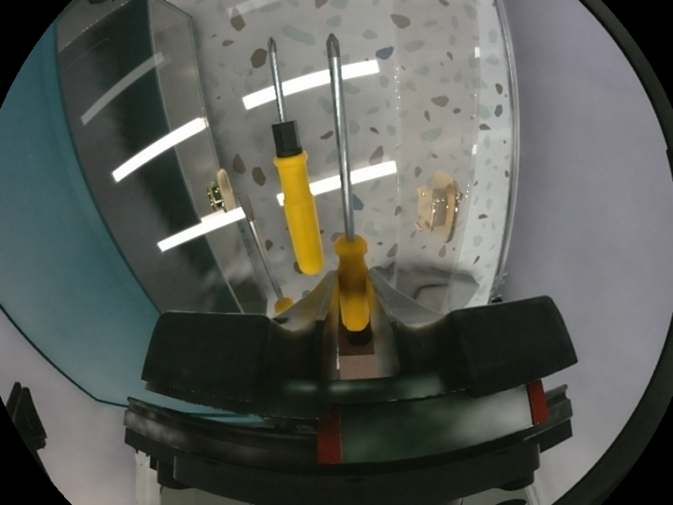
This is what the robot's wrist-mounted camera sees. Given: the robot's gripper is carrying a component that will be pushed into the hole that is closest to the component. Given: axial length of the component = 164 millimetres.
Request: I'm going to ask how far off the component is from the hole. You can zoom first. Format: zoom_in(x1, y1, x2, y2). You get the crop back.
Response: zoom_in(290, 250, 410, 370)
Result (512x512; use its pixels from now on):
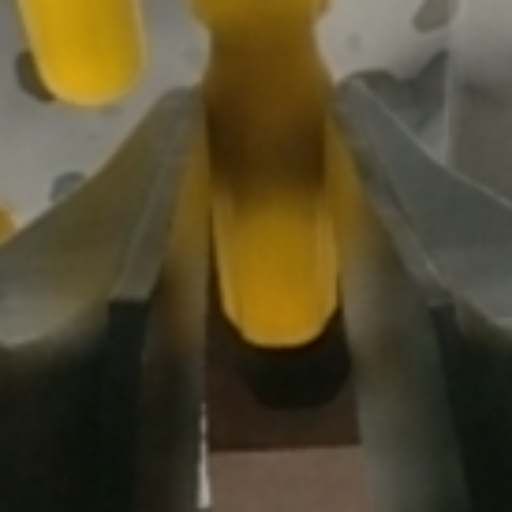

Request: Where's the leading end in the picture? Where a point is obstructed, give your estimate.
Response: (280, 308)

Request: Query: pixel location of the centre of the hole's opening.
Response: (294, 363)

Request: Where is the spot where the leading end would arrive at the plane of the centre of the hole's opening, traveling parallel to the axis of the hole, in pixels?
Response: (281, 326)

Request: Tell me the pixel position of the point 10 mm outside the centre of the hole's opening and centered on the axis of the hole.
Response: (294, 326)

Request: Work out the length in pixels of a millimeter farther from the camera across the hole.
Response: 5.1

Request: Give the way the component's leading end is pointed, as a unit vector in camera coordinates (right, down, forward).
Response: [0.09, 0.80, 0.60]

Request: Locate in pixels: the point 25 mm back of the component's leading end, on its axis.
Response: (274, 204)

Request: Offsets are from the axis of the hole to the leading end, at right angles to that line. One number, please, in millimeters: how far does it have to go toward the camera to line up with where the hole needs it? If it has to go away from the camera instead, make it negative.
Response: +7.5 mm

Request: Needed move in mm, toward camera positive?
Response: 7.5 mm

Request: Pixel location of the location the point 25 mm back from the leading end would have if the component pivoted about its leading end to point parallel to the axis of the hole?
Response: (277, 203)

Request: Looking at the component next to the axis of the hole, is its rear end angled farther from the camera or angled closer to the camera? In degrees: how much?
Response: 0 degrees

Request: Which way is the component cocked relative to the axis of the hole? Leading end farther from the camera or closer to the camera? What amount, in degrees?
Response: 0 degrees

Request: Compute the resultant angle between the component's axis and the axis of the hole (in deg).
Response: 1
